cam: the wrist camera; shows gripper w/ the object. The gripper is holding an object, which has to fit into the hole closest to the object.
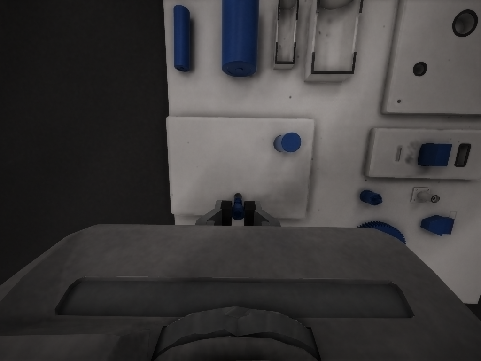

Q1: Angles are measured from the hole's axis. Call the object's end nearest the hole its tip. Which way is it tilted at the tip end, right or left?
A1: left

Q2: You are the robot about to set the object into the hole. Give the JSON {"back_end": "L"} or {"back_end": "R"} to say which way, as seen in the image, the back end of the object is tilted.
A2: {"back_end": "R"}

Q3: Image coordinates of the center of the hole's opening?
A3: (237, 197)

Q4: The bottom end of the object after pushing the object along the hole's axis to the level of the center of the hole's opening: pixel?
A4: (238, 199)

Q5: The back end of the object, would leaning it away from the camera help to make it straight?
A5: No

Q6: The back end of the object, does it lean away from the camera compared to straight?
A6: Yes

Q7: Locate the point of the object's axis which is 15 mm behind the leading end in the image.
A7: (238, 207)

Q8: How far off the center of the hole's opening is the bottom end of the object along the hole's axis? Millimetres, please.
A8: Can't tell exactly from this far: about 1 to 21 mm. A closer look would help.
